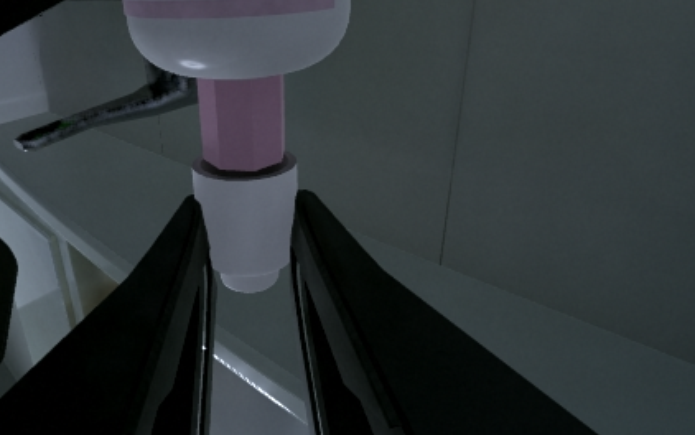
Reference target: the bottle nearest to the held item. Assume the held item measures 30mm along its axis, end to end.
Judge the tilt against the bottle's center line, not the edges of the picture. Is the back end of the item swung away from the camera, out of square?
No

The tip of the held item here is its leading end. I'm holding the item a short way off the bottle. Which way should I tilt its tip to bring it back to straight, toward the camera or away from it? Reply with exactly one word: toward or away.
toward
